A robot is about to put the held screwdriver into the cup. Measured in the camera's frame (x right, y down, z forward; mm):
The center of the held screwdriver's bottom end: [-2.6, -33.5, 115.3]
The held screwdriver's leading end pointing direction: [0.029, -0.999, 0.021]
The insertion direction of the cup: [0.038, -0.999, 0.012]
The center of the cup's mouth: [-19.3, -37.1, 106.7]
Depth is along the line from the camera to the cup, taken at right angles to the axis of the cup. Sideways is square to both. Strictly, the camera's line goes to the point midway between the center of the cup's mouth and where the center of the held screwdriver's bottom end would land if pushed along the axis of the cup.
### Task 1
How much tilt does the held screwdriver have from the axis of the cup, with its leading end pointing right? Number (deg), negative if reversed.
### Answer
0
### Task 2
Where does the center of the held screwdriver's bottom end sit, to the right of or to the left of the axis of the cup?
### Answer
right
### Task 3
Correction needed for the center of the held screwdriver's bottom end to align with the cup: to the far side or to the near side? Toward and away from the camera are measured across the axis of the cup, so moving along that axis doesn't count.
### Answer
near side
